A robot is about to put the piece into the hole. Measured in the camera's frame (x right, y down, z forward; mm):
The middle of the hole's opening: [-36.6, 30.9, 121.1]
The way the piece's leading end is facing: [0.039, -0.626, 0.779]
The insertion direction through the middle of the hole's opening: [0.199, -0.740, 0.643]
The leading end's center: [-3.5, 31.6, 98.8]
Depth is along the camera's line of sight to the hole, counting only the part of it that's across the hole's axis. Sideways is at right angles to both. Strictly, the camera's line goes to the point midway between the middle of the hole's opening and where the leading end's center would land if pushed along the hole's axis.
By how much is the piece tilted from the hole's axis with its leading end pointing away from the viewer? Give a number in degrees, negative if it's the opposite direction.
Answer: 12
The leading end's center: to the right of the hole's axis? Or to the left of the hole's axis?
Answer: Right
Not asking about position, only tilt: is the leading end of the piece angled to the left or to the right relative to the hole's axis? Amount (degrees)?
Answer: Left, 6°
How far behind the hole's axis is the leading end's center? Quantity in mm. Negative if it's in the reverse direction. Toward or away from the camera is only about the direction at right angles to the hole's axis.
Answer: -25
